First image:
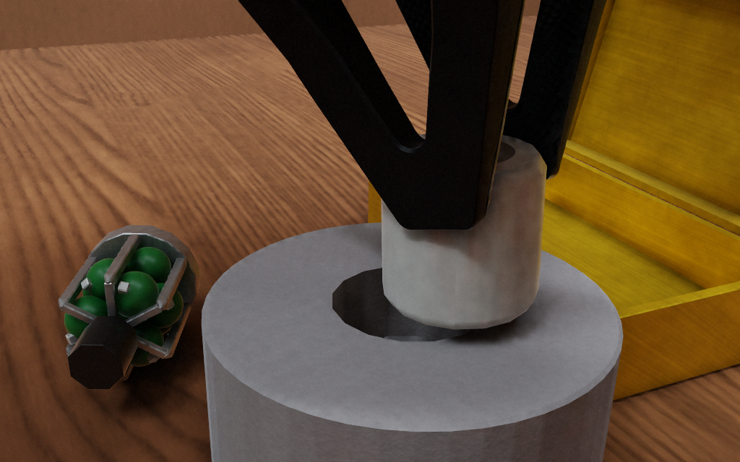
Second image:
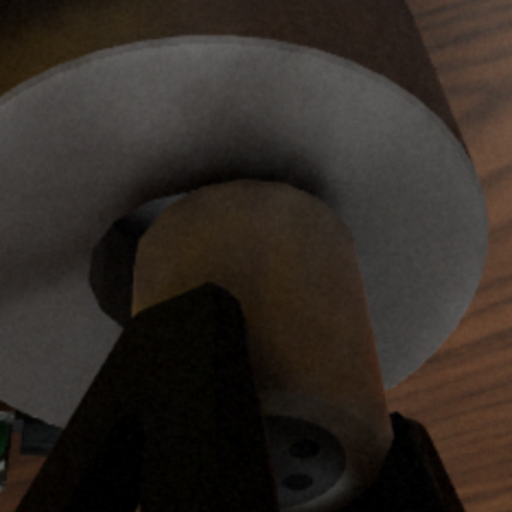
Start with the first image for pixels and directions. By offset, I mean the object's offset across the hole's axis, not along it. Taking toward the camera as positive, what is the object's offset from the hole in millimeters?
3.4 mm
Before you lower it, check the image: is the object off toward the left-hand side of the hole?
No
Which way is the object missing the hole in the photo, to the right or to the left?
It's missing it to the right.
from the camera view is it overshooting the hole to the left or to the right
to the right
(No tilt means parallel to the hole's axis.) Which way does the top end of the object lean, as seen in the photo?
Left
